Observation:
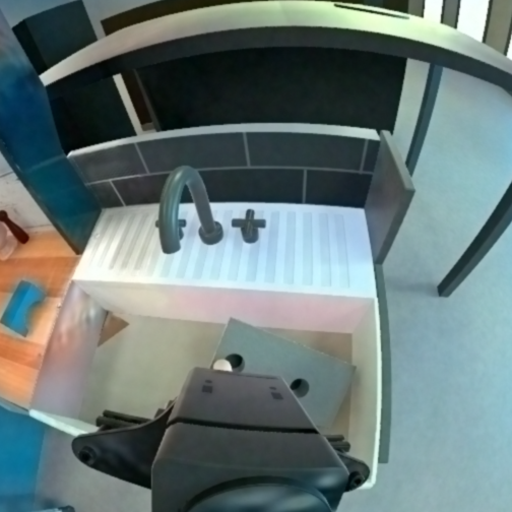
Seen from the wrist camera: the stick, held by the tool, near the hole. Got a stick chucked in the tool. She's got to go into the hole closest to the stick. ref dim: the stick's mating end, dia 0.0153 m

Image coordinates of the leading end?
[222, 367]
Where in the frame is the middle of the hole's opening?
[234, 364]
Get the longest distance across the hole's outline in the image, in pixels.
21 px
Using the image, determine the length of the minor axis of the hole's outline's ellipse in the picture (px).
21 px
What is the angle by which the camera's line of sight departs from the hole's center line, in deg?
10.9 degrees
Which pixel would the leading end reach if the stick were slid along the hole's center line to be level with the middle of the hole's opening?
[222, 367]
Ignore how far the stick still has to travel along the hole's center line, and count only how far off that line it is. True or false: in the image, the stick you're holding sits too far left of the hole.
True
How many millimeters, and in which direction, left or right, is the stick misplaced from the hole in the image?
10.2 mm, left
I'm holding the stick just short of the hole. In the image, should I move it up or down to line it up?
up
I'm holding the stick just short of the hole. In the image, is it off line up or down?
down
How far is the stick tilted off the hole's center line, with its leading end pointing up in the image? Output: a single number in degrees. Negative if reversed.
-1.1
